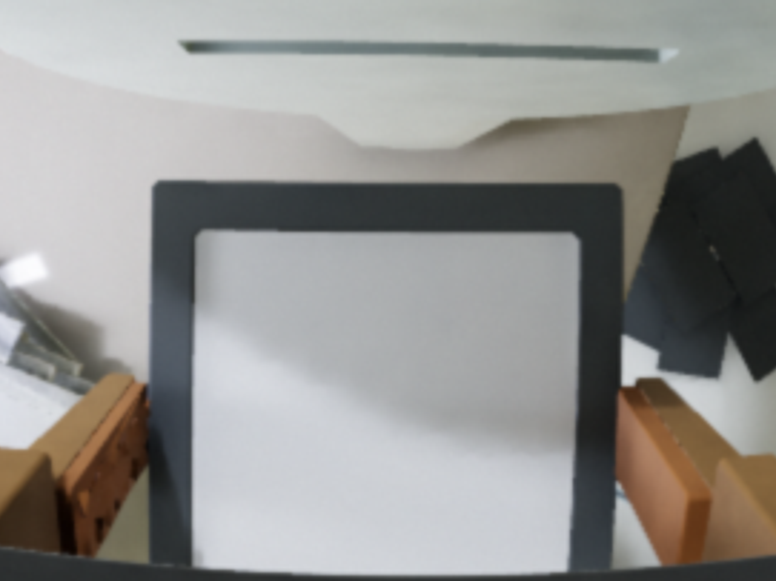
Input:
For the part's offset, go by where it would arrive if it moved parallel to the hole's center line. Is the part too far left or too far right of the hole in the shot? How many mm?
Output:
Left, 5.7 mm
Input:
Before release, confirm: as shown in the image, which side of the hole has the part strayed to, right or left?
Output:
Left
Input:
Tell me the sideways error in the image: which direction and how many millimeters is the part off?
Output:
Left, 5.7 mm
